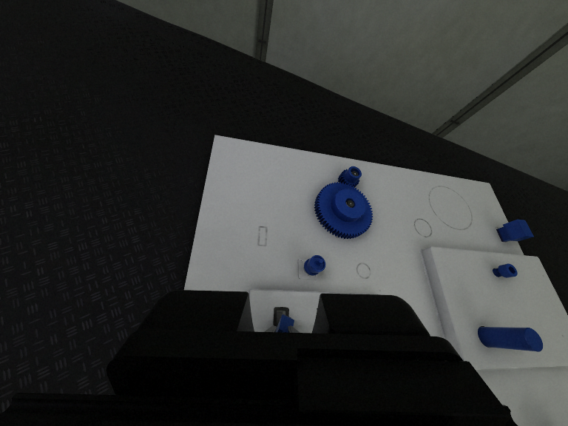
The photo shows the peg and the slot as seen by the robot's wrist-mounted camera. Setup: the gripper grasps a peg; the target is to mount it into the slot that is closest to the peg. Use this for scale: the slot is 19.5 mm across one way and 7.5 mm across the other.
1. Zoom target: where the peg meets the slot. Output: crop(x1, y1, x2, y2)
crop(240, 270, 340, 370)
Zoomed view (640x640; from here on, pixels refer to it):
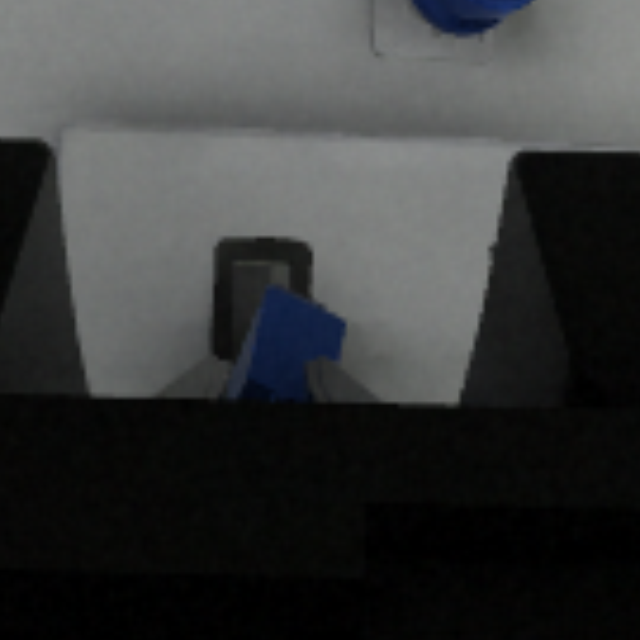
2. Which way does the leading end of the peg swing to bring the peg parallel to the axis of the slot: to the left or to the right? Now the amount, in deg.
13° left
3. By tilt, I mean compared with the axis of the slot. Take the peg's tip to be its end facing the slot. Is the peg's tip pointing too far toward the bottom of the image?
No
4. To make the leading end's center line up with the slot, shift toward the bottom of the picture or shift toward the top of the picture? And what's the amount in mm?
2.2 mm up
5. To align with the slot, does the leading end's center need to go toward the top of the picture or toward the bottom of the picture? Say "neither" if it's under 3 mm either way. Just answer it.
neither
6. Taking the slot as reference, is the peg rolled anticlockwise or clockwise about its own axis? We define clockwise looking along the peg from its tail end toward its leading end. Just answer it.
clockwise
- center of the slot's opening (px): [262, 350]
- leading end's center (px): [268, 371]
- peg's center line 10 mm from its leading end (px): [268, 397]
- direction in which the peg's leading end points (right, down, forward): [-0.01, 0.22, 0.98]
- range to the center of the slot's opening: 19.0 cm
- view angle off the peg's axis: 15°
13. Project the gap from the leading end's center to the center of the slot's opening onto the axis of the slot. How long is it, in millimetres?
Hard to tell when looking along the axis: roughly 0 to 19 mm. A look from the side would help.
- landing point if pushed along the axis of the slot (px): [262, 371]
